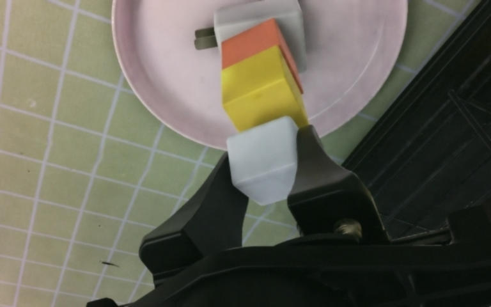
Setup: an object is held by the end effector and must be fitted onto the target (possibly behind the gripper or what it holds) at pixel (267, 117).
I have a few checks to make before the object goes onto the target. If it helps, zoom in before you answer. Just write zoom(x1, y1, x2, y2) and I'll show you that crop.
zoom(190, 40, 350, 200)
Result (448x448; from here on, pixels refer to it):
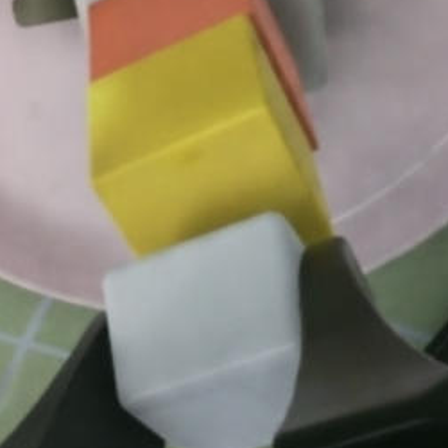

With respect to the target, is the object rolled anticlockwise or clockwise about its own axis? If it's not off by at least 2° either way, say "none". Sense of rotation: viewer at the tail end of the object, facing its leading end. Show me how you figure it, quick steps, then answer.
Across its leading end, its midline runs from [140, 304] to [309, 247]
Matched to the target, that would run from [139, 304] to [309, 247]
So it's rolled about 1° anticlockwise
Final answer: none

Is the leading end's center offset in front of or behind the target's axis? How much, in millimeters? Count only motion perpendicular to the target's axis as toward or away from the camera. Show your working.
Leading end at [222, 276], target at [217, 217]
Gap along the axis ≈ 9.2 mm
Pushed straight on, it lands at [218, 244]
Its miss has a component of 26.9 px away from the viewer
Scale that way ≈ 4.45 px/mm
Offset = 26.9 / 4.45 = 6.0 mm
Final answer: behind, 6.0 mm

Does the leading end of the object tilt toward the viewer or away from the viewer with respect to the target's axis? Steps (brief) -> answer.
Leading end at [222, 276]
20 mm back along its center line: [242, 378]
If it were straight, that would be at [234, 353]
The difference has a component of 32.4 px away from the viewer
At about 4.4 px/mm, that's 32.4 / 4.4 = 7.4 mm
Its tail end leans asin(7.4 / 20) = 22° that way, so its leading end points toward the viewer
Final answer: toward
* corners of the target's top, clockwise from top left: [86, 184], [269, 104], [340, 249], [171, 316]
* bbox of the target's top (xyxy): [86, 104, 340, 316]
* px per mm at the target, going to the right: 5.6
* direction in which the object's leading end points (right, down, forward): [-0.14, -0.87, 0.47]
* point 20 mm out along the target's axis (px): [228, 288]
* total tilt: 22°
